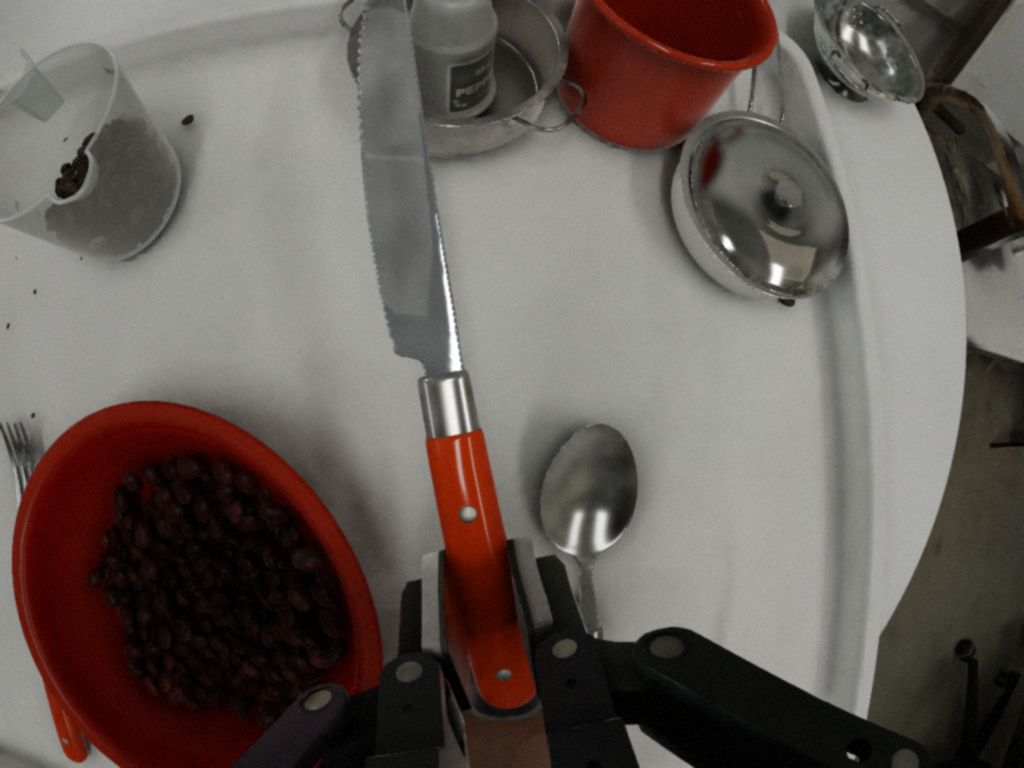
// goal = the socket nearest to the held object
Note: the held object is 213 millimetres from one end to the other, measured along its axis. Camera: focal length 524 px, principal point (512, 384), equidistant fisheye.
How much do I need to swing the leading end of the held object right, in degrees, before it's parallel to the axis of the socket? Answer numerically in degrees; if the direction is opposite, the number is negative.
-11.3
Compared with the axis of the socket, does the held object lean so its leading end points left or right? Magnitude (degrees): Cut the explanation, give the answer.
11.3 deg right
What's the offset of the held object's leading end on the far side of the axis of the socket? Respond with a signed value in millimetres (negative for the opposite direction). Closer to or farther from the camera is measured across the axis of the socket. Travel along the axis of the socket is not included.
-10.3
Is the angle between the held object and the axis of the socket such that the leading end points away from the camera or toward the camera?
toward
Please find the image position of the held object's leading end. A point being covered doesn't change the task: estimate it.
(512, 702)
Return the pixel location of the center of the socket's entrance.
(505, 696)
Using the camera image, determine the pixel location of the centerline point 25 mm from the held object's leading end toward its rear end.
(497, 640)
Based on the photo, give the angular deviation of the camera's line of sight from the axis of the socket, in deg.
34.5
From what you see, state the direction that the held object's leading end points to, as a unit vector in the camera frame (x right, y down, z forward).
[0.17, 0.98, 0.14]
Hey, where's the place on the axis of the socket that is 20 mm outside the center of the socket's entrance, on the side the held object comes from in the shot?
(506, 661)
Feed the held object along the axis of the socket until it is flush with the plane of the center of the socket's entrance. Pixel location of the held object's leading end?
(511, 721)
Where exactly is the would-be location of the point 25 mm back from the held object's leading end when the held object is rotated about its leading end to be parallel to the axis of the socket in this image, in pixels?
(514, 653)
